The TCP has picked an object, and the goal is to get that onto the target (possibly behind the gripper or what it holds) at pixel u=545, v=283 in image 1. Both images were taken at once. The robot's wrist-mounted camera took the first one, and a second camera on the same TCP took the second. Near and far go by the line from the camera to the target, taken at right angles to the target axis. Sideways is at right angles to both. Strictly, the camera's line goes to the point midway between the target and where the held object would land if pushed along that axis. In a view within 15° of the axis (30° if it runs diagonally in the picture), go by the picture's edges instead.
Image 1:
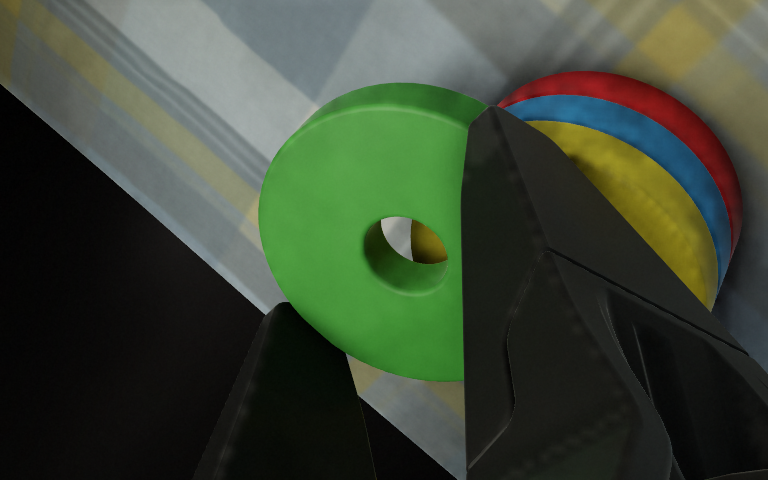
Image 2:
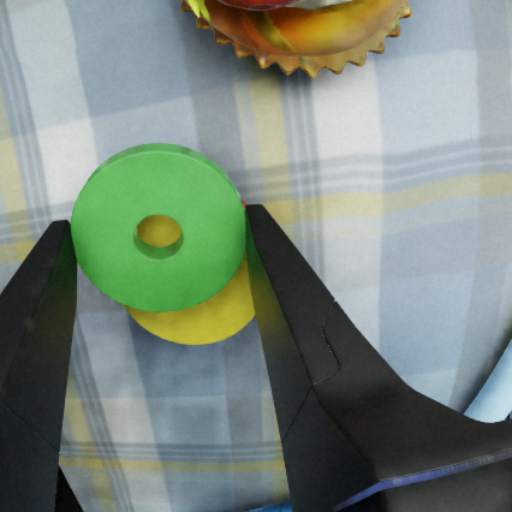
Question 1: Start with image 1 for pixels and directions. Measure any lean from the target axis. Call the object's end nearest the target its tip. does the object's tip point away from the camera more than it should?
yes
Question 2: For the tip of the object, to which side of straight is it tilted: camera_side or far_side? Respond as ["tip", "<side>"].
["tip", "far_side"]
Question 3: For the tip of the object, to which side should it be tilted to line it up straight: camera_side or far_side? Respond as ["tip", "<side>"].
["tip", "camera_side"]
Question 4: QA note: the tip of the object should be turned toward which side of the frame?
Right
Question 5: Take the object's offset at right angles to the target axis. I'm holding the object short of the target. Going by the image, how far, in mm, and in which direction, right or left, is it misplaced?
18.8 mm, left
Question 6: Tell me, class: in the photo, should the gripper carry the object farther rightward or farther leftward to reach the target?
It should carry it farther rightward.
